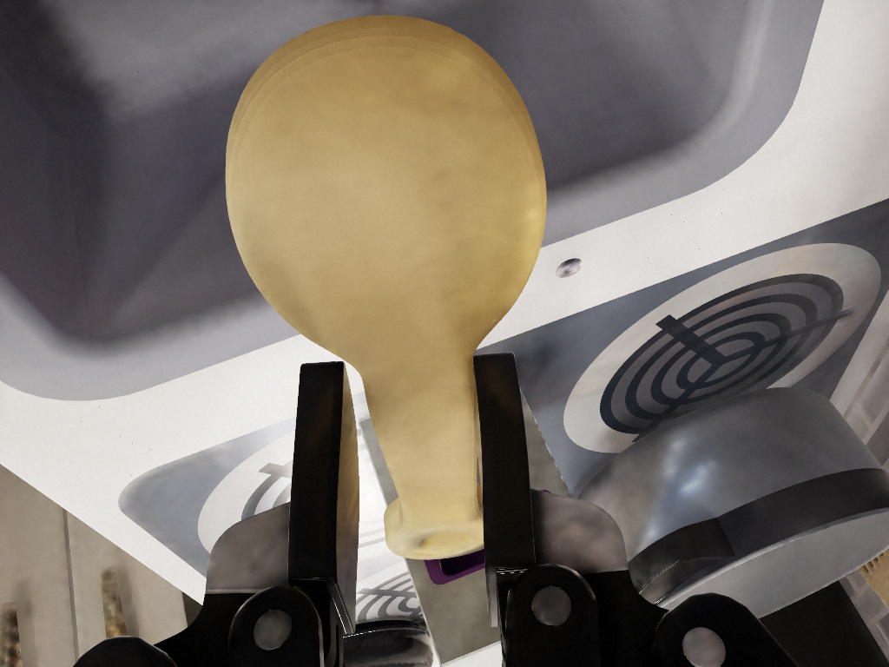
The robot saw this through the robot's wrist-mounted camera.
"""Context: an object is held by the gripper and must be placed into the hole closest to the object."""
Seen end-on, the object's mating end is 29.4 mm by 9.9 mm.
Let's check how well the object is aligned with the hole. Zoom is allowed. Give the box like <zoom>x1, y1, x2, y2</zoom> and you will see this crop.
<zoom>270, 320, 590, 640</zoom>
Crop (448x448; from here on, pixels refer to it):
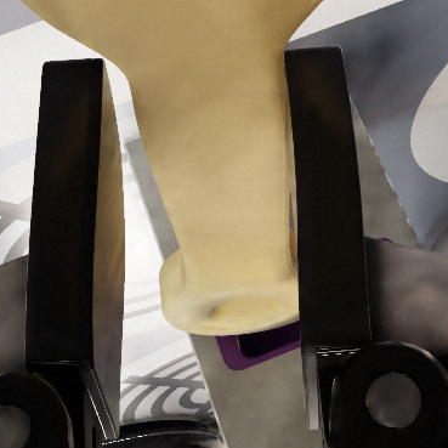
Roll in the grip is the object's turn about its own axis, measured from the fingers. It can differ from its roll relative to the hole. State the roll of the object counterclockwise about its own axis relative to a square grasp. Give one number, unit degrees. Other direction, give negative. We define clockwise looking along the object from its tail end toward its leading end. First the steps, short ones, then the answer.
Across its leading end, its midline runs from (214, 315) to (281, 306)
Square in the fingers, that would run from (213, 313) to (281, 308)
So it's rolled about 4° counterclockwise
Final answer: +4
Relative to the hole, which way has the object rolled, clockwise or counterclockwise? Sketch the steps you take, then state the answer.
Across its leading end, its midline runs from (214, 315) to (281, 306)
Matched to the hole, that would run from (215, 322) to (279, 299)
So it's rolled about 12° clockwise
Final answer: clockwise
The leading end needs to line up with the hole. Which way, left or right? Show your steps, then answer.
Leading end at (247, 311), hole at (311, 302)
Gap along the axis ≈ 1.8 mm
Pushed straight in, it lands at (248, 314)
Its miss has a component of 63.5 px left
Scale that way ≈ 5.33 px/mm
Offset = 63.5 / 5.33 = 11.9 mm
Final answer: right
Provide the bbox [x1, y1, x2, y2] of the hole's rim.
[223, 244, 400, 361]
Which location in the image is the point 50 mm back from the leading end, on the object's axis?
(231, 200)
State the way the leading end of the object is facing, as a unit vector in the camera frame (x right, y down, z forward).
[0.05, 0.54, 0.84]
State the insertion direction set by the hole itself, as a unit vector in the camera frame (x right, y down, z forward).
[0.12, 0.53, 0.84]
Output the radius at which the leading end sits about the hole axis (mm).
12.0 mm
